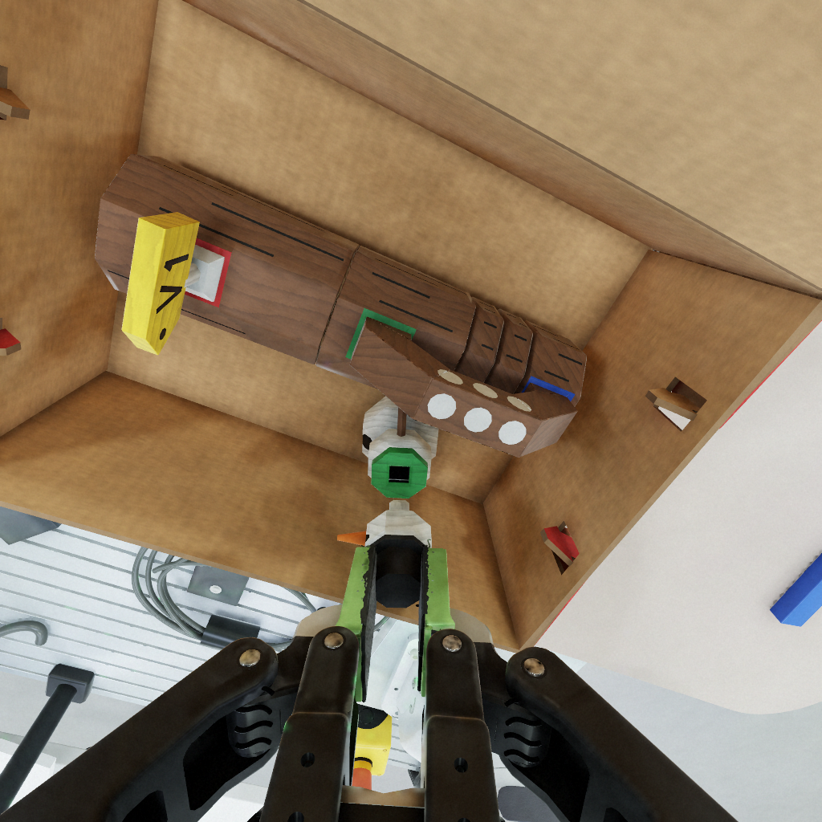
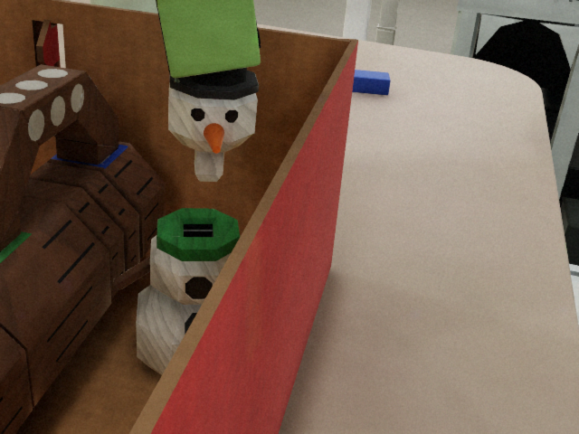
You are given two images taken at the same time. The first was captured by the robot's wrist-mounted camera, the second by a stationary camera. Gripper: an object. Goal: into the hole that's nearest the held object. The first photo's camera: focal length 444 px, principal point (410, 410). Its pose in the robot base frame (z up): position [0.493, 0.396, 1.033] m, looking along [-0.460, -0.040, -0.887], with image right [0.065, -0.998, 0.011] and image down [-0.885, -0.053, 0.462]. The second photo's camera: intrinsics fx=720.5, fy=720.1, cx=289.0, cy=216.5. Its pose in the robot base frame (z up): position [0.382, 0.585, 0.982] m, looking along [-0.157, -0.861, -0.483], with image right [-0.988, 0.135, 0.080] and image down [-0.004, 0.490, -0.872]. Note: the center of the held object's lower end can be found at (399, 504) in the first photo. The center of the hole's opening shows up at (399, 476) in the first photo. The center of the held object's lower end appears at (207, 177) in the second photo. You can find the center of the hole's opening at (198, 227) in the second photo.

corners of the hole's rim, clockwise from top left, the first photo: (388, 466), (411, 467), (409, 486), (387, 485)
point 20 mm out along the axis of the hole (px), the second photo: (199, 168)

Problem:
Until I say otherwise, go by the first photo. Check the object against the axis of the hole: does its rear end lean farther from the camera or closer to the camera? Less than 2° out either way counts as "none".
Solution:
none

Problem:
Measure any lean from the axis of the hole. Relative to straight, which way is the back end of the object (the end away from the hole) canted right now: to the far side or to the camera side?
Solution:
Far side
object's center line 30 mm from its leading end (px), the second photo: (213, 80)
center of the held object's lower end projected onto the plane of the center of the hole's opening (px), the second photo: (206, 226)
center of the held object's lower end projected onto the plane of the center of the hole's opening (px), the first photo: (399, 480)

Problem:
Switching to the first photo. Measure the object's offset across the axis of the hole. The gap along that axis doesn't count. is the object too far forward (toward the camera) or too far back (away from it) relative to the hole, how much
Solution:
too far back, 2.5 mm
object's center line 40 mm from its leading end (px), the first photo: (397, 584)
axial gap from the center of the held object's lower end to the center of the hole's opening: 16.8 mm
